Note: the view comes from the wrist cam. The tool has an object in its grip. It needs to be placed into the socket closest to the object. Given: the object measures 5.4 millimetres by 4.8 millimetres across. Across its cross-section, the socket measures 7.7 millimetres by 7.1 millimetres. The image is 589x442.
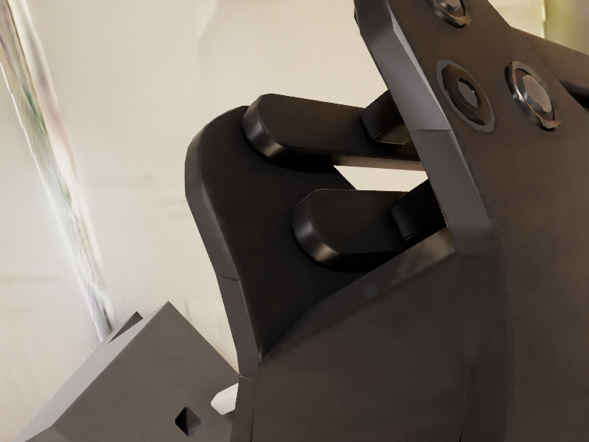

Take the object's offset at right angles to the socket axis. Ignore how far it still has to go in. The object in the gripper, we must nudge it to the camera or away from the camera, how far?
To the camera, 2 mm.

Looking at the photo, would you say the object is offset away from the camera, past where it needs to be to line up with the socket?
Yes

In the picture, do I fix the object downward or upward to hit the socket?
Fix it downward in the picture.
